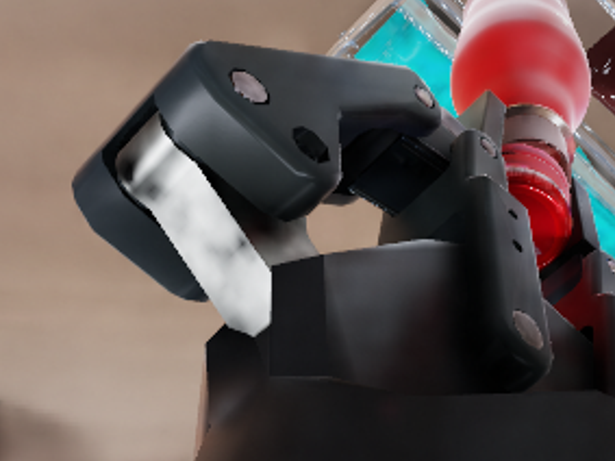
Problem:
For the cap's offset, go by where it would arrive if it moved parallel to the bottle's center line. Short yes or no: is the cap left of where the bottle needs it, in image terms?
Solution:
Yes
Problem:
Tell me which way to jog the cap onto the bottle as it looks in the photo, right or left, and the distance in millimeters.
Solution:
Right, 3.8 millimeters
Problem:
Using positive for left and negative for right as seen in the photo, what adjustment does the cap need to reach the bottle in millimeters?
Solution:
-3.8 mm
